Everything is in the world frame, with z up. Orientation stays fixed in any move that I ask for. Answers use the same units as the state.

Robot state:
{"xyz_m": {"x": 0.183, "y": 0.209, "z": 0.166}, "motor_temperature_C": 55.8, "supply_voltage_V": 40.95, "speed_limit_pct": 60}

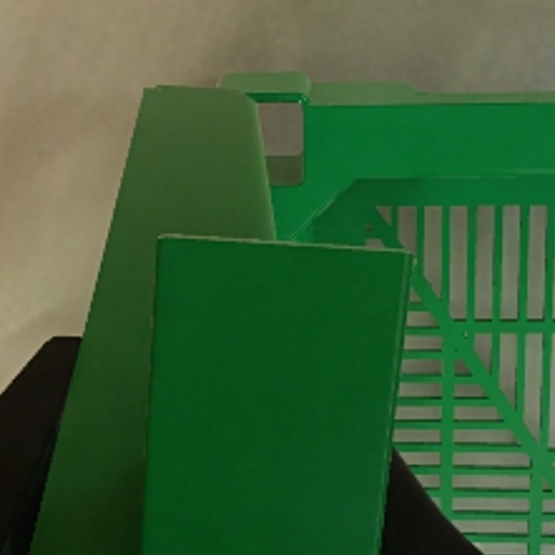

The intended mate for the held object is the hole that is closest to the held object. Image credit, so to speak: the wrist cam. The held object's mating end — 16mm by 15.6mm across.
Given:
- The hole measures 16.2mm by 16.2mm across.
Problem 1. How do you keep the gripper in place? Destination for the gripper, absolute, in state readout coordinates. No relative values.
{"x": 0.183, "y": 0.209, "z": 0.166}
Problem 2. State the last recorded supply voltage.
40.95 V
